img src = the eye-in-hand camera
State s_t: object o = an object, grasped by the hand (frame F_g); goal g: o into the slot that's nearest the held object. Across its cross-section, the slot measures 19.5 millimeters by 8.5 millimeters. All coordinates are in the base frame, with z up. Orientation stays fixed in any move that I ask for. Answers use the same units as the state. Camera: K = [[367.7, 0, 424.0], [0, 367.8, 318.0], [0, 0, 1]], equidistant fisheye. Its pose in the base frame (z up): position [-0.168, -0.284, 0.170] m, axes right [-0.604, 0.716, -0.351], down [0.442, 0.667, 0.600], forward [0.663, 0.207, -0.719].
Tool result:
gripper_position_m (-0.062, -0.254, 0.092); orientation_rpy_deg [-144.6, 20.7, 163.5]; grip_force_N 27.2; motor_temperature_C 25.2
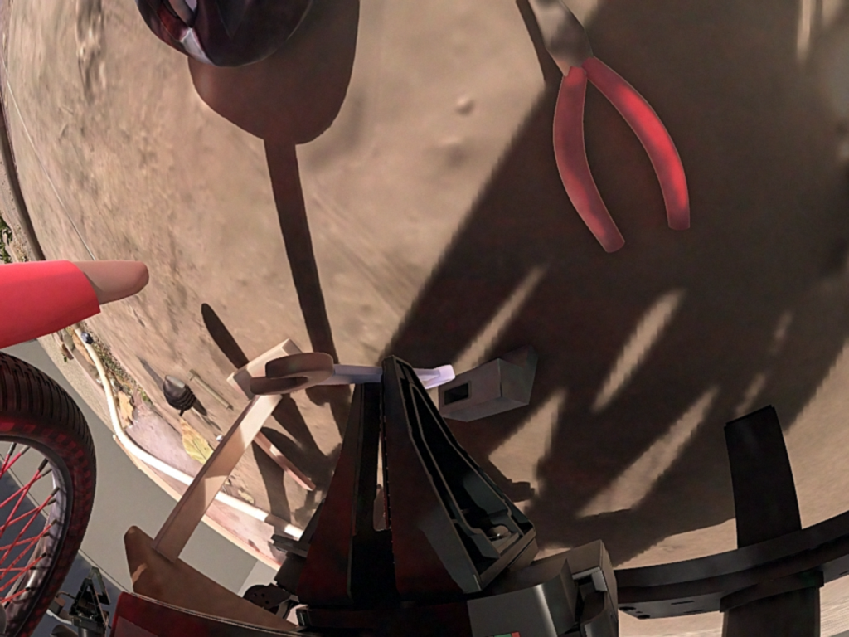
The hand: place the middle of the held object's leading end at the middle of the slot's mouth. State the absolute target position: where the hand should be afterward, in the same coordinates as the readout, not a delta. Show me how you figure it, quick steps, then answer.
Now at (-0.062, -0.254, 0.092)
Move by (0.007, 0.015, -0.003)
x: -0.062 + 0.007 = -0.055
y: -0.254 + 0.015 = -0.239
z: 0.092 - 0.003 = 0.089
So: (-0.055, -0.239, 0.089)
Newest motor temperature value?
25.2 C
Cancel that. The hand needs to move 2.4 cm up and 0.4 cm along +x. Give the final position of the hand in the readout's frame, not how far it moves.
(-0.058, -0.254, 0.116)
